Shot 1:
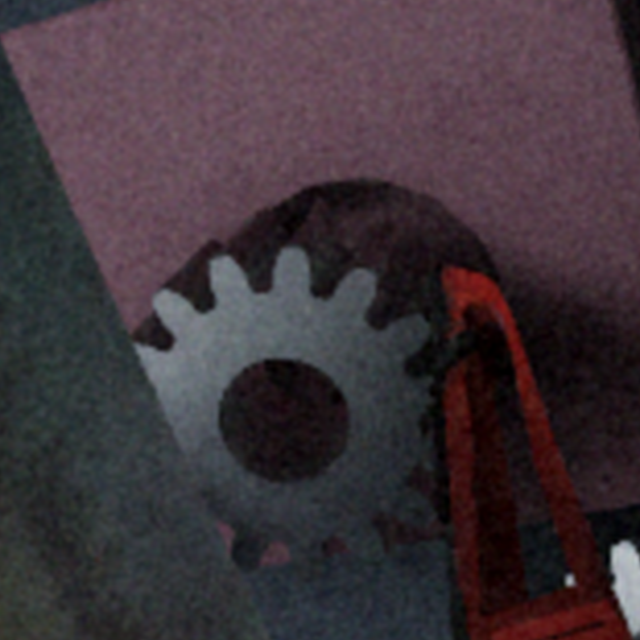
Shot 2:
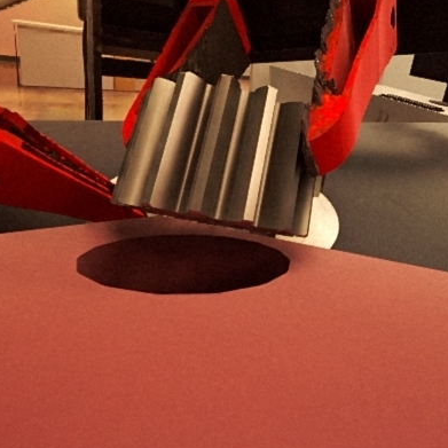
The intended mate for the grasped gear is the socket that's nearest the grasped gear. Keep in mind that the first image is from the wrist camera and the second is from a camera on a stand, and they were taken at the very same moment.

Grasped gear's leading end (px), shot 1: (317, 354)
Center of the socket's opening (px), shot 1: (356, 334)
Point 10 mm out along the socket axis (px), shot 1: (340, 339)
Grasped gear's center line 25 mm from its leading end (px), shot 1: (284, 421)
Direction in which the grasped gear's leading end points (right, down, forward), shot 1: [0.19, -0.29, 0.94]
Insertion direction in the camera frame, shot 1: [0.28, -0.06, 0.96]
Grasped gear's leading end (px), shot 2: (213, 222)
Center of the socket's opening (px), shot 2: (191, 255)
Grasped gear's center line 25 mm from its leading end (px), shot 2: (236, 117)
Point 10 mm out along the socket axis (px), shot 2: (195, 210)
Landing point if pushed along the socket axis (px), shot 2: (210, 258)
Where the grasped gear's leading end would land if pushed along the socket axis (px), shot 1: (330, 349)
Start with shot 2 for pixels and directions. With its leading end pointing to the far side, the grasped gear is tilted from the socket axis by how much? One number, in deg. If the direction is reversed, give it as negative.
-12
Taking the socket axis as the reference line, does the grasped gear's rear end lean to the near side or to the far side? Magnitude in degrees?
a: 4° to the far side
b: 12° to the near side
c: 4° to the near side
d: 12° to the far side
d
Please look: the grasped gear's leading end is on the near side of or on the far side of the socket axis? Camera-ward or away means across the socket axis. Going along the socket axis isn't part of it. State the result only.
Near side
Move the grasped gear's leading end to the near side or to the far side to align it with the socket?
Far side
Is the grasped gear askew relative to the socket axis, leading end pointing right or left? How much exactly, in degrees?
Left, 8°
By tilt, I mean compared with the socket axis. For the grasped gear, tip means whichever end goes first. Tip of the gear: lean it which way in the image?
Right
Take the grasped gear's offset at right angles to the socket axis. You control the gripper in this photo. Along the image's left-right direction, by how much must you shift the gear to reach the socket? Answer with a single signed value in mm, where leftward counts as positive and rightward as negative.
+4.1 mm
